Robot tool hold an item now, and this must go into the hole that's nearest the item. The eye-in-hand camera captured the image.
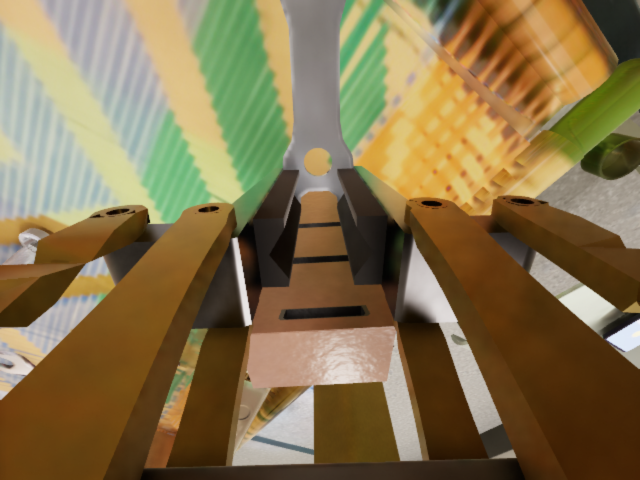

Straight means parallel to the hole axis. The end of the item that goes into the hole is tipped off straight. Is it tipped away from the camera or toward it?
toward
